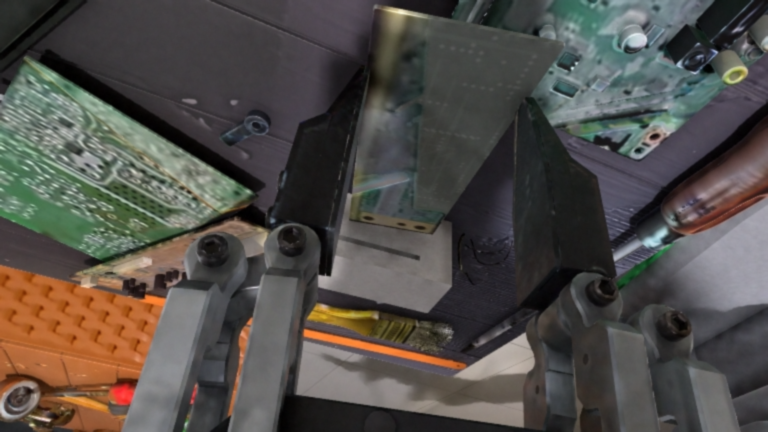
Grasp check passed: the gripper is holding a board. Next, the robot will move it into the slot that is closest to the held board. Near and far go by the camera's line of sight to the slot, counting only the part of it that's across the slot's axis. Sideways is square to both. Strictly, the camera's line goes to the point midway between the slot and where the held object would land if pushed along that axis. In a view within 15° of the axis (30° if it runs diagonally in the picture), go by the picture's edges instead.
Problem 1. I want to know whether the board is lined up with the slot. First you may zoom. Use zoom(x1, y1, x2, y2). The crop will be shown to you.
zoom(250, 0, 660, 410)
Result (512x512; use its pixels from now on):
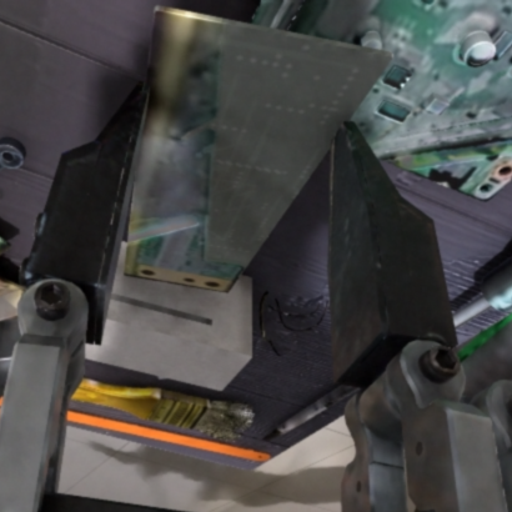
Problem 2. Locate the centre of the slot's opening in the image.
(162, 309)
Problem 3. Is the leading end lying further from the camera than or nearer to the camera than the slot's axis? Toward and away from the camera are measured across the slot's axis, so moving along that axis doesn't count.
Further
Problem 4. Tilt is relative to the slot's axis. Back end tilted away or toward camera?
toward
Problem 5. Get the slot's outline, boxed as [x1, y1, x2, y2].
[109, 292, 212, 325]
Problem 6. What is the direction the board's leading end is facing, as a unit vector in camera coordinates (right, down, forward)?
[-0.11, 0.33, 0.94]
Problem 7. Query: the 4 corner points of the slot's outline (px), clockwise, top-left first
(110, 292), (212, 319), (212, 325), (109, 298)
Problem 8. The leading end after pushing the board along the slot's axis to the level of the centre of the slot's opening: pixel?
(165, 301)
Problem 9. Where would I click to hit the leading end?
(176, 283)
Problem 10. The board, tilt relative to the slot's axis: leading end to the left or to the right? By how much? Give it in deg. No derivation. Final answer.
Right, 2.8°
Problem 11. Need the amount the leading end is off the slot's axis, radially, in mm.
5.0 mm
